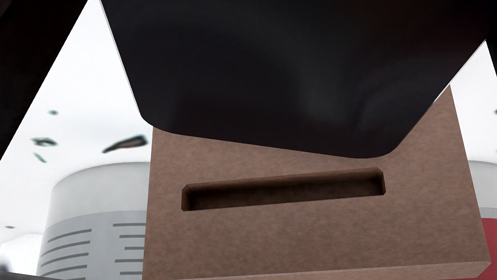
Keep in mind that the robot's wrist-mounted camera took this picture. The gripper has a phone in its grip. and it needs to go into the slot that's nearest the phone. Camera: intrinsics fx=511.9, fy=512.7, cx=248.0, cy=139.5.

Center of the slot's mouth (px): (279, 189)
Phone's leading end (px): (264, 133)
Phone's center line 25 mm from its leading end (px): (271, 97)
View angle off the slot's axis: 22 deg
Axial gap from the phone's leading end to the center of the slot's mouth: 39.1 mm
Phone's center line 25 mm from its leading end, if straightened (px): (250, 92)
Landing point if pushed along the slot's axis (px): (280, 179)
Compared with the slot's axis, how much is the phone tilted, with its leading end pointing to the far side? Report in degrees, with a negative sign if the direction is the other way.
+8
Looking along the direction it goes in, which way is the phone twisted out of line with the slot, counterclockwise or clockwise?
It's twisted 9° clockwise out of line.
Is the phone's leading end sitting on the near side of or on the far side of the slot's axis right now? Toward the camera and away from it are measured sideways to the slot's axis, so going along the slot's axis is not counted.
Far side
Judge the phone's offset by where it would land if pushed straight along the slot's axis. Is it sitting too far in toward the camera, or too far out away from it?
Too far out away from it
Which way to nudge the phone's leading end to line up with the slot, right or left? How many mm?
1.7 mm left
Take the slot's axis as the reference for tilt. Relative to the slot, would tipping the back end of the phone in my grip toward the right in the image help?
No
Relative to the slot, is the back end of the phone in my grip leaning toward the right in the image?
Yes
